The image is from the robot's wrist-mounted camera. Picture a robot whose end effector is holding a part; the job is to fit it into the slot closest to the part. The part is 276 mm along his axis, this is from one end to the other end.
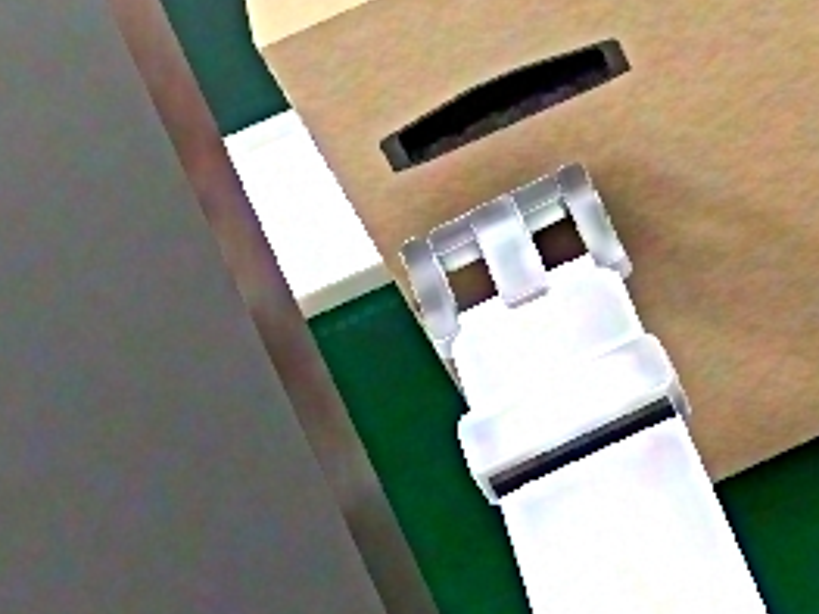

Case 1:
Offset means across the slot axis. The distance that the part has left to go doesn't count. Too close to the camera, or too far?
Too far.

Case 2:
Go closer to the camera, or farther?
Closer.

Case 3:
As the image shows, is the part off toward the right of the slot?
No

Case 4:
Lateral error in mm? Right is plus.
-4 mm

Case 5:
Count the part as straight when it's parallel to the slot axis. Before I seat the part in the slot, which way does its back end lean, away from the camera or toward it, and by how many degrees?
Away from the camera, by 4 degrees.
